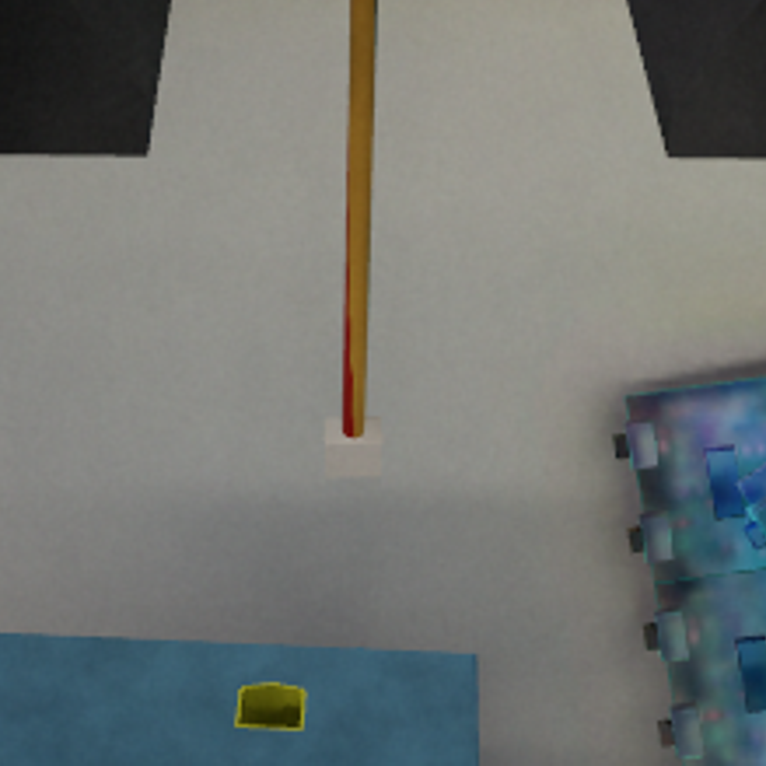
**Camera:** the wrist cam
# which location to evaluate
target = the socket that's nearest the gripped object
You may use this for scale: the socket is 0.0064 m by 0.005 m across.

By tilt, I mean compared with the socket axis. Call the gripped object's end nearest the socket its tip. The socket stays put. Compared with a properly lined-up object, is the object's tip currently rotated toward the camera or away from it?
The tip is rotated 13° away from the camera.
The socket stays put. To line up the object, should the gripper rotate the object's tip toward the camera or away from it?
Rotate the tip 13° toward the camera.
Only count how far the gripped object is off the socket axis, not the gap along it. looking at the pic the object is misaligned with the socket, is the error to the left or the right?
to the right
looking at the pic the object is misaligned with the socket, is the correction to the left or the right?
to the left
